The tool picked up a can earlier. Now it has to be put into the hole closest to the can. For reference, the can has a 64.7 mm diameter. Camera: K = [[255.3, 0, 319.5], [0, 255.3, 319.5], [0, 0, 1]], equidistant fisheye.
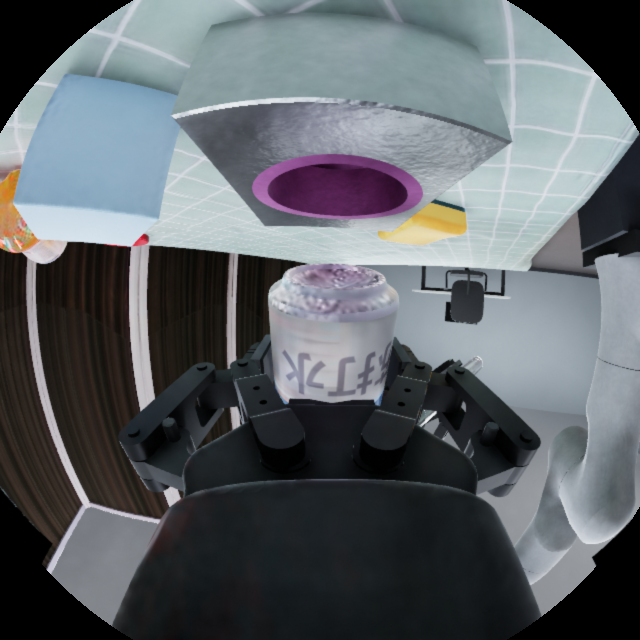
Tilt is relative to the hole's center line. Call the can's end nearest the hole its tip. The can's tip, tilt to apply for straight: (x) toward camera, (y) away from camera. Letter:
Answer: y
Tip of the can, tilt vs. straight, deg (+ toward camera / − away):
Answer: 19°
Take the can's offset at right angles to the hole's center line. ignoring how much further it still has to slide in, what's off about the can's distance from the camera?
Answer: it's too far
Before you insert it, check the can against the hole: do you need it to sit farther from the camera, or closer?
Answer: Closer
